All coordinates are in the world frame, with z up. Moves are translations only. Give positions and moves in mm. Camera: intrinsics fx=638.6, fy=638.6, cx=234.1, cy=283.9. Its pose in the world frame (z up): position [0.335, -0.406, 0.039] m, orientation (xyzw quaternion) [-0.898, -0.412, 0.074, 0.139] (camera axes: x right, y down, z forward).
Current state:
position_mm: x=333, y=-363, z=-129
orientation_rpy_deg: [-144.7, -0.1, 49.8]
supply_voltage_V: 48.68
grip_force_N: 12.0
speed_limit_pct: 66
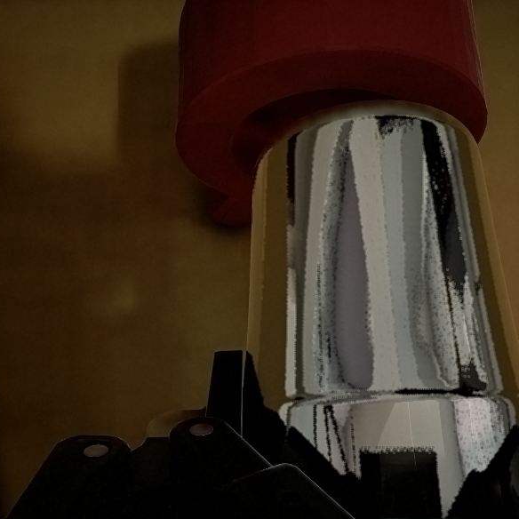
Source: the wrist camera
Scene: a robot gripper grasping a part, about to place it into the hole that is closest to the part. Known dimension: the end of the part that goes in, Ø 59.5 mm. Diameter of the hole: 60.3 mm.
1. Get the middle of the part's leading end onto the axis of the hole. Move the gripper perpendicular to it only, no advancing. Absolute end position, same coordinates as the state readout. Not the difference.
x=329, y=-367, z=-153
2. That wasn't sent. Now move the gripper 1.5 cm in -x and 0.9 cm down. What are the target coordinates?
x=318, y=-363, z=-138
